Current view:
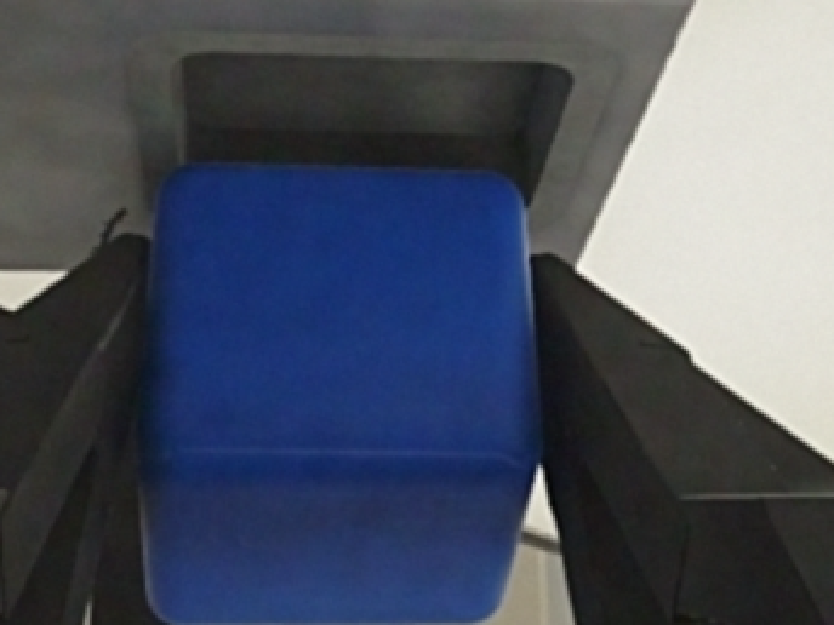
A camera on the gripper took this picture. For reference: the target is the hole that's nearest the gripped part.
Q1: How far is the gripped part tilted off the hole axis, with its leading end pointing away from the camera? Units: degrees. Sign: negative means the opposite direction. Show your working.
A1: If it were straight, the gripped part would be seen about 69° from end-on
It's seen about 54° from end-on
Its tail end leans 69 - 54 = 15° closer to the camera, so its leading end points farther from the camera
Answer: 15
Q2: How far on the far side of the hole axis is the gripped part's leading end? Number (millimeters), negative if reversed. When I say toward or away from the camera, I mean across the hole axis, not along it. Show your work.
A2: Leading end at [335, 257], hole at [366, 143]
Gap along the axis ≈ 5.9 mm
Pushed straight in, it lands at [336, 212]
Its miss has a component of 68.9 px farther from the camera
Scale that way ≈ 3.45 px/mm
Offset = 68.9 / 3.45 = 20.0 mm
Answer: 20.0
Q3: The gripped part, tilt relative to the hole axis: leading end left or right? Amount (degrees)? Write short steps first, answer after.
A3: Leading end at [335, 257]
30 mm back along its center line: [335, 479]
If it were straight, that would be at [333, 505]
The difference has a component of 1.6 px right
At about 9.04 px/mm, that's 1.6 / 9.04 = 0.2 mm
Its tail end leans asin(0.2 / 30) = 0° that way
Answer: 0°
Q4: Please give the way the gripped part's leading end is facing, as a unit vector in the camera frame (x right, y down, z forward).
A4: [-0.07, -0.78, 0.63]
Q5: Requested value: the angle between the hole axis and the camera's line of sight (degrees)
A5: 65
